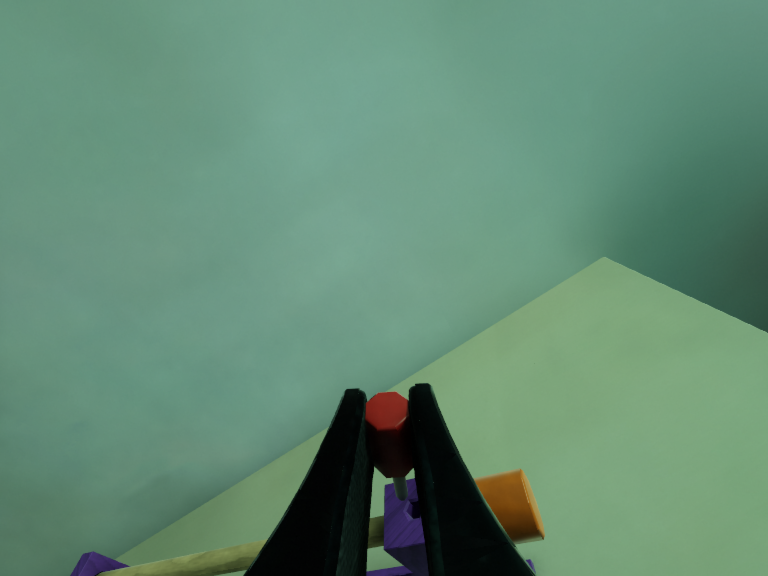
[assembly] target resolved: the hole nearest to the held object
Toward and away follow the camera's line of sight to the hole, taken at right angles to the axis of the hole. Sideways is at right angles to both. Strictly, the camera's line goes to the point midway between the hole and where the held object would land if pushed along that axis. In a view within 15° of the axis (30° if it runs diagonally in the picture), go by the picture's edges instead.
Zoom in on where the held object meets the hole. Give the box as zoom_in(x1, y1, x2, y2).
zoom_in(310, 440, 430, 560)
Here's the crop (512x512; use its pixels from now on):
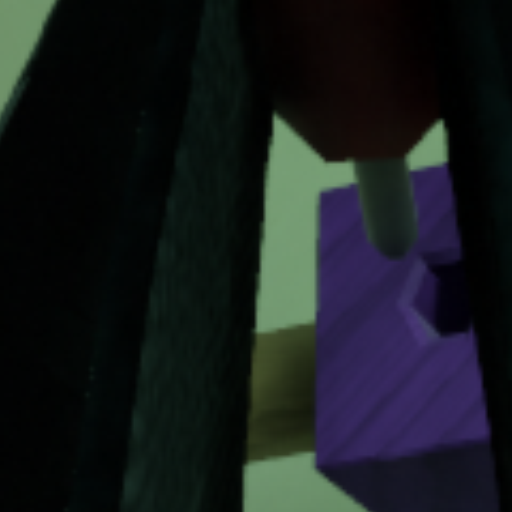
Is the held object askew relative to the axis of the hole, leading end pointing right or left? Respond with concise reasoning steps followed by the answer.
Leading end at (396, 247)
30 mm back along its center line: (356, 30)
If it were straight, that would be at (217, 67)
The difference has a component of 123.5 px right
At about 15.02 px/mm, that's 123.5 / 15.02 = 8.2 mm
Its rear end leans asin(8.2 / 30) = 16° that way, so its leading end points left
=> left
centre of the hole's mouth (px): (441, 294)
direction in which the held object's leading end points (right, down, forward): [0.12, 0.83, 0.55]
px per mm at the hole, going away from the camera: 11.1
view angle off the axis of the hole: 32°
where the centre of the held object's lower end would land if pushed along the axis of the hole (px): (443, 295)
